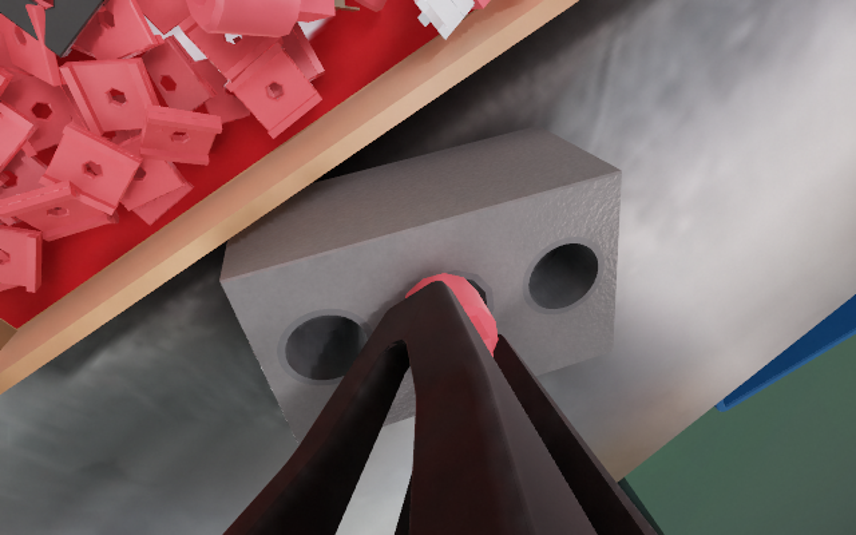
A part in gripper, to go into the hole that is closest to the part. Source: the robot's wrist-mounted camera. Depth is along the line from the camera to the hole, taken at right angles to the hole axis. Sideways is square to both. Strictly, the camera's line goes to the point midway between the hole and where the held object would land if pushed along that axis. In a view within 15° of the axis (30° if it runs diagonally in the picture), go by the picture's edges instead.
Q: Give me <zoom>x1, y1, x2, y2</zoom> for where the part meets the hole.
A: <zoom>340, 210, 510, 380</zoom>
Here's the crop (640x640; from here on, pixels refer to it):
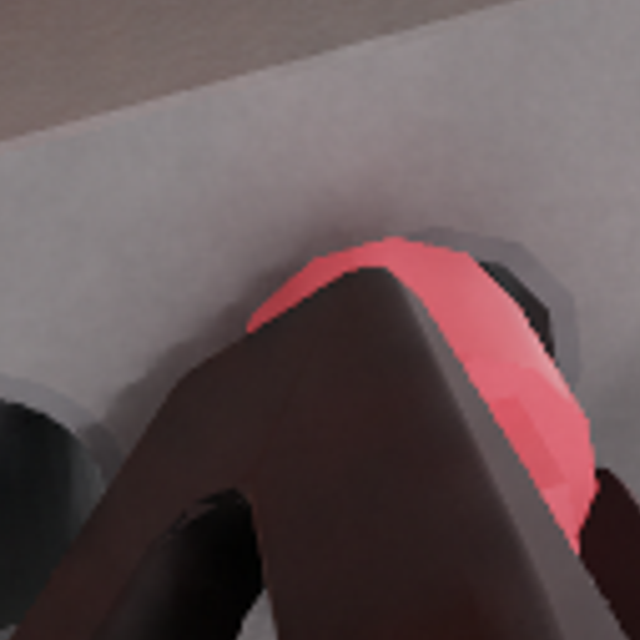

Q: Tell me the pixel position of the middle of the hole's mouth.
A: [414, 384]

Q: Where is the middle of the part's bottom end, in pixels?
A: [376, 367]

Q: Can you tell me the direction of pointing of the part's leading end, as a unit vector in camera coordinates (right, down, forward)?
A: [-0.21, -0.43, 0.88]

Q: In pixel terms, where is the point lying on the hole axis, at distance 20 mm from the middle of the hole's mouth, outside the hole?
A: [530, 605]

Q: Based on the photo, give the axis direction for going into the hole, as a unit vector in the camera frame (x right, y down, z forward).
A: [-0.26, -0.48, 0.84]

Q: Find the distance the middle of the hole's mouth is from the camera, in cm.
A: 11.0 cm

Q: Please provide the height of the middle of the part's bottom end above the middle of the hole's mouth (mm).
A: 2.0 mm

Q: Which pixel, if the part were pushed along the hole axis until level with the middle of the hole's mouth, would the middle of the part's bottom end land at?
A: [366, 349]

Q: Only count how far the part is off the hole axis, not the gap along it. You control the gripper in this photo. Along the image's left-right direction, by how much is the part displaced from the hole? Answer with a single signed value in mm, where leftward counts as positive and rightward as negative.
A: +1.5 mm

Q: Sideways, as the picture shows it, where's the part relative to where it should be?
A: Too far left

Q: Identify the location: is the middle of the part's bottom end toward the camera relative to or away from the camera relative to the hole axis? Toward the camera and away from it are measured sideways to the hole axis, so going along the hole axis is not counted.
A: Toward

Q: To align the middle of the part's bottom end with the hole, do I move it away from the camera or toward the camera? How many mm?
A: Away, 4.0 mm

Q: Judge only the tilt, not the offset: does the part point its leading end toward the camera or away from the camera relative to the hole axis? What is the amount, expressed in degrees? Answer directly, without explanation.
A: Away, 5°

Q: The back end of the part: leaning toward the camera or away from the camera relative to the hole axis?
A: Toward
